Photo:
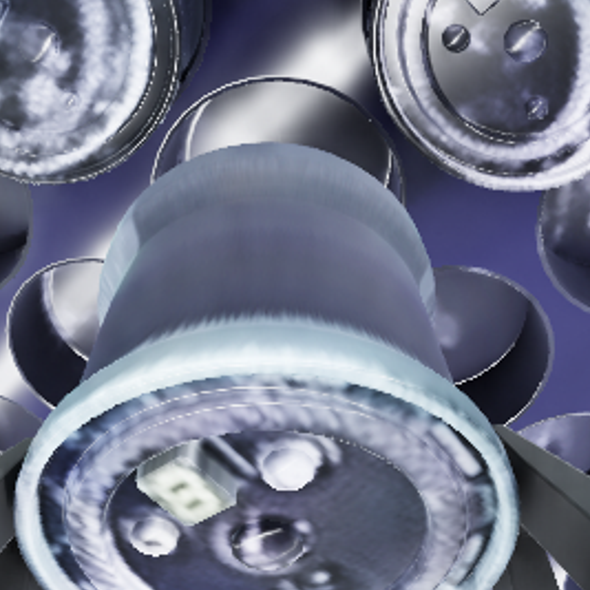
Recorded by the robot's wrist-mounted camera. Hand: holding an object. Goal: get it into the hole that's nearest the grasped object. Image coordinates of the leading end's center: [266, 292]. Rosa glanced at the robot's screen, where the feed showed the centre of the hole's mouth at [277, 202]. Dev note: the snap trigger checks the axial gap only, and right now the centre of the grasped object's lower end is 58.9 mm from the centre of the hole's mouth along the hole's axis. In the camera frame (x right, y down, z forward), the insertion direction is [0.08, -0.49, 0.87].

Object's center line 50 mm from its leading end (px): [266, 454]
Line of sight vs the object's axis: 32 deg
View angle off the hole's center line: 24 deg
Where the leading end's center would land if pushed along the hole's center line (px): [286, 189]
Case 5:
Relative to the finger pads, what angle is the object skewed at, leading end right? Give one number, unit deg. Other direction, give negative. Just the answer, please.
1
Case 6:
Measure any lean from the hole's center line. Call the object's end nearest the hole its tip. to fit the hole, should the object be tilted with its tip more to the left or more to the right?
right
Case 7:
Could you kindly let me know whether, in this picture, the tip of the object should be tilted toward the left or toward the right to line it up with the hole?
The tip should be tilted toward the right.
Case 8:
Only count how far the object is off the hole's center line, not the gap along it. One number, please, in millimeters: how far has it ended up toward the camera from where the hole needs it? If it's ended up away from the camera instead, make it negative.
+4.6 mm
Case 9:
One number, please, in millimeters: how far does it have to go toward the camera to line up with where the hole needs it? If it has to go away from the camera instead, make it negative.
-4.6 mm
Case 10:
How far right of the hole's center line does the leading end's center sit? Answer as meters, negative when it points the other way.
0.0018
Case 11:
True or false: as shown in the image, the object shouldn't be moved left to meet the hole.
False
